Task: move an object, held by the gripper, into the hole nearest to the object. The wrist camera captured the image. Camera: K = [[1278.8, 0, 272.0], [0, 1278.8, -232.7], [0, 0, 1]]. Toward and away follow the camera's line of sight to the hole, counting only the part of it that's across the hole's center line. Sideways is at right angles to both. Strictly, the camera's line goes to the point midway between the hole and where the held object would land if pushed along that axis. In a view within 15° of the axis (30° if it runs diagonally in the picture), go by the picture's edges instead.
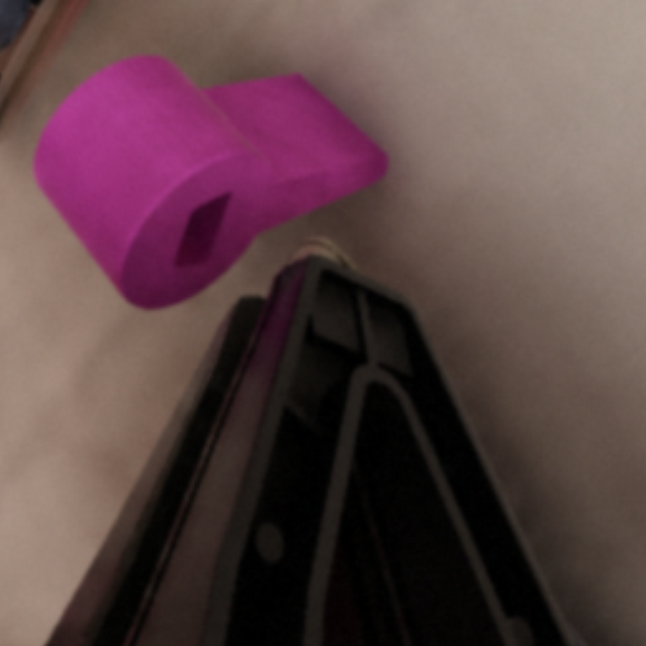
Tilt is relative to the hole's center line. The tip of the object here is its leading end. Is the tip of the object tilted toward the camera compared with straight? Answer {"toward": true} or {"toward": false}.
{"toward": true}

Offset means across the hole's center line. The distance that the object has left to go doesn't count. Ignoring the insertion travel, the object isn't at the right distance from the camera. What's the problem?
It's too far from the camera.

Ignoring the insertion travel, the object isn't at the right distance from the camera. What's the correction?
Bring it closer to the camera.

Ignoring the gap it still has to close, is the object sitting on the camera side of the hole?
No

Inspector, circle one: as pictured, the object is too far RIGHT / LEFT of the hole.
Right

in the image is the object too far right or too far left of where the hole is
too far right

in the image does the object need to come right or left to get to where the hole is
left
